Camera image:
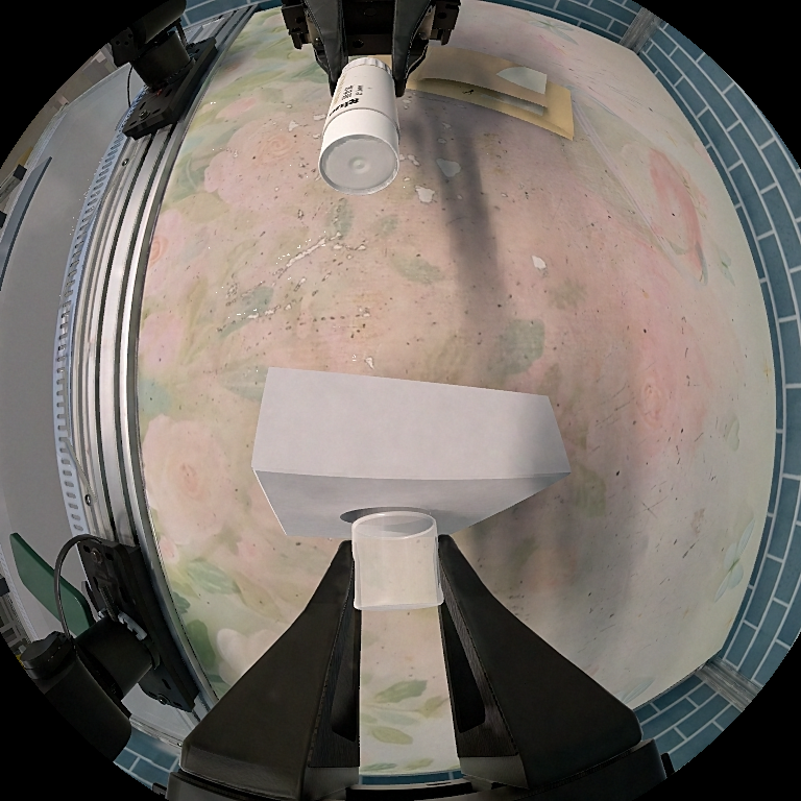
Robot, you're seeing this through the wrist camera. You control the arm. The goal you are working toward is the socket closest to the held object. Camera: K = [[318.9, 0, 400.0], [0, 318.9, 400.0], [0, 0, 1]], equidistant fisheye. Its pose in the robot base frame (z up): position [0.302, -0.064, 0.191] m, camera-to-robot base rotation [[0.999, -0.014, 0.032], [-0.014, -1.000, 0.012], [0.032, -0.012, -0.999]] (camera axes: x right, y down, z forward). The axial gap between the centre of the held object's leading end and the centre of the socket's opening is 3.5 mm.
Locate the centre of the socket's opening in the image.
(385,517)
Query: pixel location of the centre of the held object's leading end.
(394,526)
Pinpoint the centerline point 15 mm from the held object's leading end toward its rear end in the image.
(396,573)
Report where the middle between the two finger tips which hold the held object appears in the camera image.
(395,550)
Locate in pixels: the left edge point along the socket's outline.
(340,518)
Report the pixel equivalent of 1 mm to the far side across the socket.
0.6
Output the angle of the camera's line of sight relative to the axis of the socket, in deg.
78 deg
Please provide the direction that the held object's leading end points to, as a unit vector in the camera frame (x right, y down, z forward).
[-0.06, -0.75, 0.66]
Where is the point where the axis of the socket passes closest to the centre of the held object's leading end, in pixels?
(385,527)
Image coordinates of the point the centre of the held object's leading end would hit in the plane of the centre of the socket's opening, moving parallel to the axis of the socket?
(393,515)
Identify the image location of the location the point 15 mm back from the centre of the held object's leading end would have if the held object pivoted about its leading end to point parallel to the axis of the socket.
(397,574)
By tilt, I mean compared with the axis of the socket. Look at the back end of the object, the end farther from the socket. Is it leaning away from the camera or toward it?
Toward it
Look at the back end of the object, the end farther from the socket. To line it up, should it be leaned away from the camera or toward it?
Away
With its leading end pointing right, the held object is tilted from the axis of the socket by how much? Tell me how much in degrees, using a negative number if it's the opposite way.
0
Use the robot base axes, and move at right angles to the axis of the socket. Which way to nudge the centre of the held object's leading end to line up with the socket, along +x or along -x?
-x
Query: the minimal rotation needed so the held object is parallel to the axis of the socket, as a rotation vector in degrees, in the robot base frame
[9, 0, 0]
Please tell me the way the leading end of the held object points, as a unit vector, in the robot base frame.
[-0.03, 0.76, -0.65]
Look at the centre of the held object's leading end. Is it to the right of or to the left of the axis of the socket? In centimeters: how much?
right, 0.26 cm
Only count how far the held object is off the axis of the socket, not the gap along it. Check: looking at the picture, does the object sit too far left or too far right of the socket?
Too far right
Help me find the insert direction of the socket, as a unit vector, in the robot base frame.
[-0.04, 0.85, -0.53]
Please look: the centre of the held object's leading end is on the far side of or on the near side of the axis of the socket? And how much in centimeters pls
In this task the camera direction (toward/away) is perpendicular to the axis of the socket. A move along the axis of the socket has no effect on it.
near side, 0.25 cm
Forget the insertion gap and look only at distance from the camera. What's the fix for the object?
Move it away from the camera.
